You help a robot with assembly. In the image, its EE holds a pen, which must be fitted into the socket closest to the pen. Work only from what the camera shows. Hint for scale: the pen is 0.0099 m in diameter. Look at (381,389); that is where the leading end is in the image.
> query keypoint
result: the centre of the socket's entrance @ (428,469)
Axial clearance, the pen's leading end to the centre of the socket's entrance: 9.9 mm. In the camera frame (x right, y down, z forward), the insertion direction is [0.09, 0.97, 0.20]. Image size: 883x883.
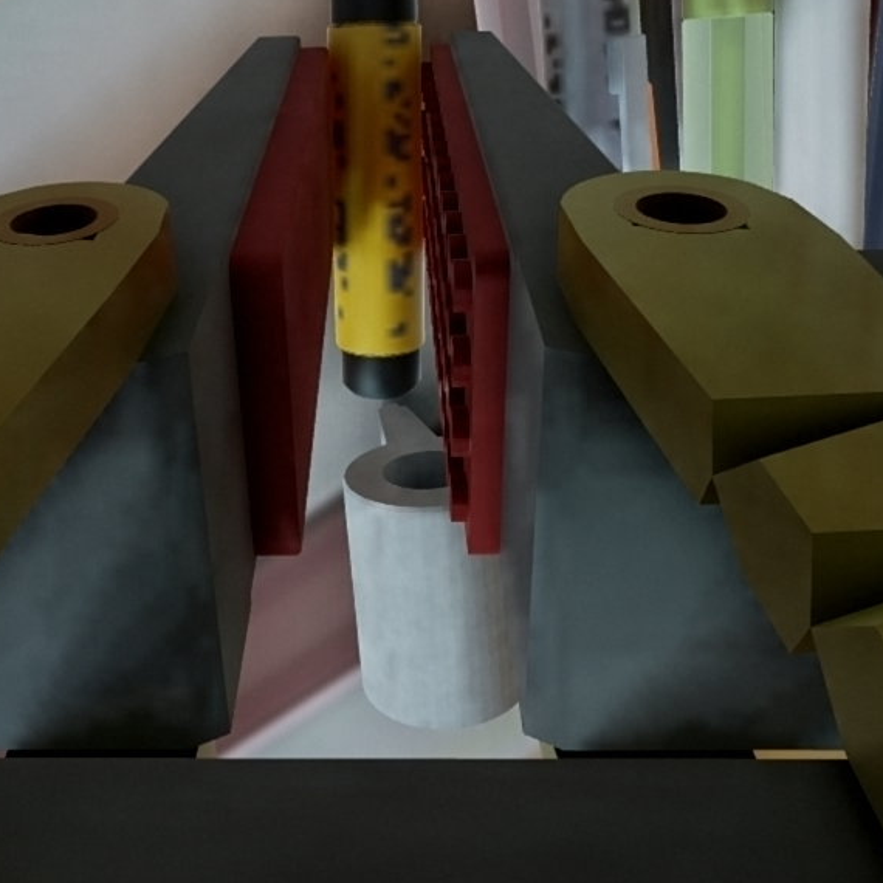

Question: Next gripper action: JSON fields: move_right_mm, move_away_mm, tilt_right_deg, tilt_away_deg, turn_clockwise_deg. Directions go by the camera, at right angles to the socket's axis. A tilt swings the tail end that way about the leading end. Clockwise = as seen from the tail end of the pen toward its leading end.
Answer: {"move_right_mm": 4.6, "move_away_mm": -0.7, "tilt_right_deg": -4, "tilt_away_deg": 0, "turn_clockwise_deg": 0}
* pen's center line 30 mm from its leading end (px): (375,124)
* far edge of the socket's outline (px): (426,450)
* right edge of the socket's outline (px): (476,465)
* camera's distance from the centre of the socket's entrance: 11.9 cm
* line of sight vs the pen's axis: 71.0°
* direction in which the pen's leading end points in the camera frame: [0.03, 0.98, 0.21]
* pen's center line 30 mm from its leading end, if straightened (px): (357,125)
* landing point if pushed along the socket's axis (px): (388,470)
